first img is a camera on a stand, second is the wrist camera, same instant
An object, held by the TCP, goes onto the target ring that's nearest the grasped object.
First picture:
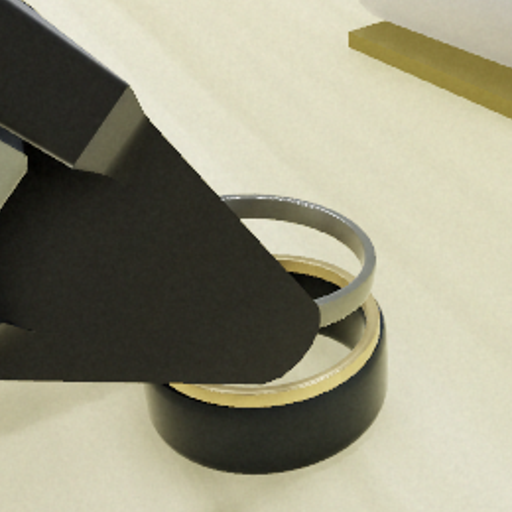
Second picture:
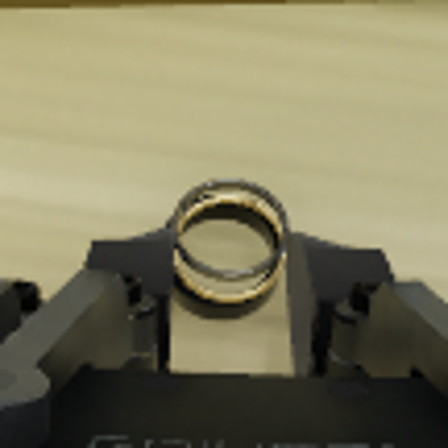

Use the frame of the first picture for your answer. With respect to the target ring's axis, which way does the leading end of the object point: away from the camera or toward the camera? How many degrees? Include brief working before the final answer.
If it were straight, the object would be seen about 57° from end-on
It's seen about 59° from end-on
Its rear end leans 59 - 57 = 2° away from the camera, so its leading end points toward the camera
Final answer: 2 deg toward
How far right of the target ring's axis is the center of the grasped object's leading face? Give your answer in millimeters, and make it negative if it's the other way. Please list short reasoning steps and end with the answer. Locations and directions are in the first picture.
Leading end at (256, 270), target ring at (262, 315)
Gap along the axis ≈ 5.0 mm
Pushed straight on, it lands at (261, 316)
Its miss has a component of 1.3 px left
Scale that way ≈ 11.05 px/mm
Offset = 1.3 / 11.05 = 0.1 mm
Final answer: -0.1
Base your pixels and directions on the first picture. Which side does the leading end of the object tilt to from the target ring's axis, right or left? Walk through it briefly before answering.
Leading end at (256, 270)
10 mm back along its center line: (260, 167)
If it were straight, that would be at (245, 170)
The difference has a component of 14.7 px right
At about 12.03 px/mm, that's 14.7 / 12.03 = 1.2 mm
Its rear end leans asin(1.2 / 10) = 7° that way, so its leading end points left
Final answer: left
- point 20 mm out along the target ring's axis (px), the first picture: (241, 116)
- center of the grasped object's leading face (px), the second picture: (229, 232)
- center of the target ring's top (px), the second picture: (229, 244)
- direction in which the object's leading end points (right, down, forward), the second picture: [0.03, 0.67, 0.75]
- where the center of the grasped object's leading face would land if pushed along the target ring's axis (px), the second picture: (228, 245)
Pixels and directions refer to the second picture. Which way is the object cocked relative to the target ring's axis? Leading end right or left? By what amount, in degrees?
1 deg left
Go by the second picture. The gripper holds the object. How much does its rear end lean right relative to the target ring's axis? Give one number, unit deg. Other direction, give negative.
1
